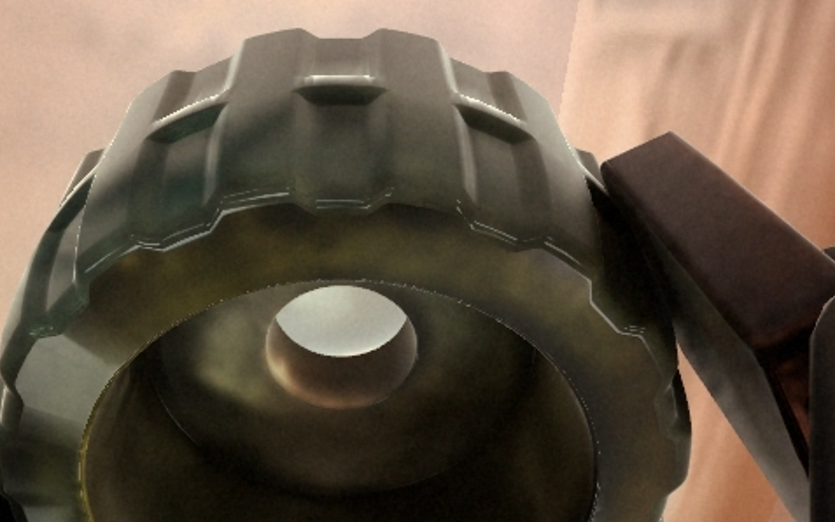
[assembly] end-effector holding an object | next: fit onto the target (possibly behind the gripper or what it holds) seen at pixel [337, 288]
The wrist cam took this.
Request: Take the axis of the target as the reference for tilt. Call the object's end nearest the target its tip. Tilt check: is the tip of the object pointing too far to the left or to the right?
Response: right

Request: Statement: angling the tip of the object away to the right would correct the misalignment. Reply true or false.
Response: false

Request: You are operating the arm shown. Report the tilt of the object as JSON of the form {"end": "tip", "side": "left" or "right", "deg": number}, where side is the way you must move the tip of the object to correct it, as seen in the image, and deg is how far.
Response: {"end": "tip", "side": "left", "deg": 3.7}
